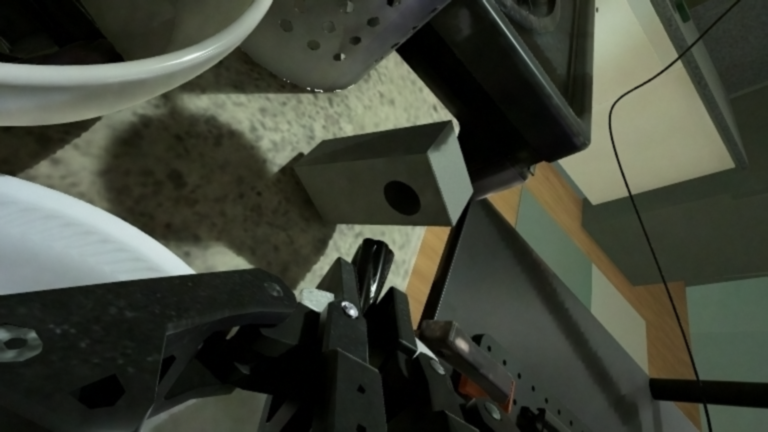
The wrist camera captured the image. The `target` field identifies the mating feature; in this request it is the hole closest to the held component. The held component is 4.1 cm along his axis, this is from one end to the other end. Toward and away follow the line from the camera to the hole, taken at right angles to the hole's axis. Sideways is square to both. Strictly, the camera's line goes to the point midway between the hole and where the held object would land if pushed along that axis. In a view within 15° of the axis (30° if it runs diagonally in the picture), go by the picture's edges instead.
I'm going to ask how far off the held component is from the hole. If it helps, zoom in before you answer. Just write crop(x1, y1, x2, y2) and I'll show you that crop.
crop(300, 140, 500, 340)
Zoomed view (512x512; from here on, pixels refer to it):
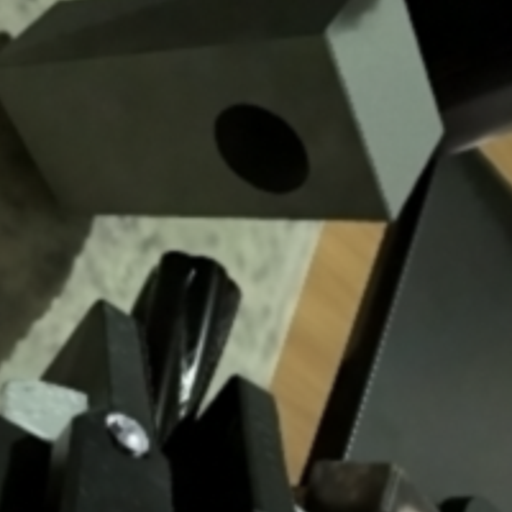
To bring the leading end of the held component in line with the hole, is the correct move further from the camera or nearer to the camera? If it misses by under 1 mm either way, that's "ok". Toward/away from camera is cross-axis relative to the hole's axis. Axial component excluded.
nearer
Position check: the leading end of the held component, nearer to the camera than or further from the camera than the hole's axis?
further
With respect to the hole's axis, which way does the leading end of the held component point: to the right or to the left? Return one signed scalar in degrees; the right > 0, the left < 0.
-11
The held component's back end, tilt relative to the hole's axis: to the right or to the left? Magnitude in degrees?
right, 11°
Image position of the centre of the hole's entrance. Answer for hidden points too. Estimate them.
[260, 150]
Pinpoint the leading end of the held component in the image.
[197, 280]
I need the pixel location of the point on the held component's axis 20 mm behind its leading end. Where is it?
[158, 379]
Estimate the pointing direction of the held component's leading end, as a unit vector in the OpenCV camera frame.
[0.29, -0.69, 0.67]
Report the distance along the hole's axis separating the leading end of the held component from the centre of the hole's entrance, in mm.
20.8 mm
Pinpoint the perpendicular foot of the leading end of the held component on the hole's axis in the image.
[202, 229]
